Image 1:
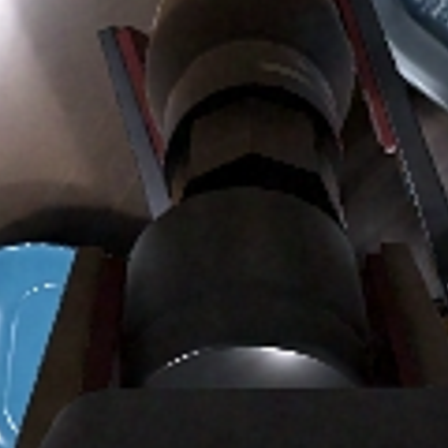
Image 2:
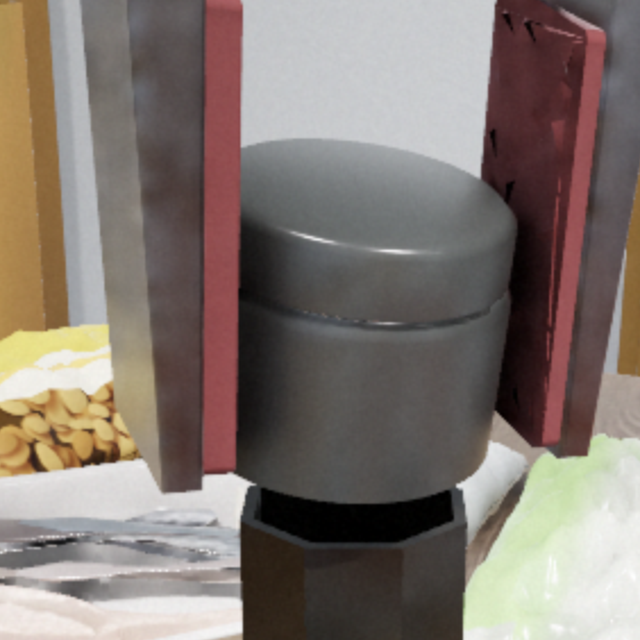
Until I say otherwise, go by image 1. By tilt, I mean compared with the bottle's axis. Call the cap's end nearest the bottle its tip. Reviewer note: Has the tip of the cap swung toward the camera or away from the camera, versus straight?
The tip has swung 10.7° toward the camera.
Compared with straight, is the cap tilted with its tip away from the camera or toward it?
It's tilted with its tip toward the camera.
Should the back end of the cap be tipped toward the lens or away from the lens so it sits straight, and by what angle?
Toward the lens, 10.7°
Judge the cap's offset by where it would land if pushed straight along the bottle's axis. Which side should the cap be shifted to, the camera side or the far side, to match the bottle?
The camera side, 1.9 mm.
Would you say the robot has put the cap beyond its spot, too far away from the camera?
Yes
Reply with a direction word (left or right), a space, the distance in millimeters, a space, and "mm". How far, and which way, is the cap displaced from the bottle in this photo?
left 2.2 mm
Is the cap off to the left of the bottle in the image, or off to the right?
It's off to the left.
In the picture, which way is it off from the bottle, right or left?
left
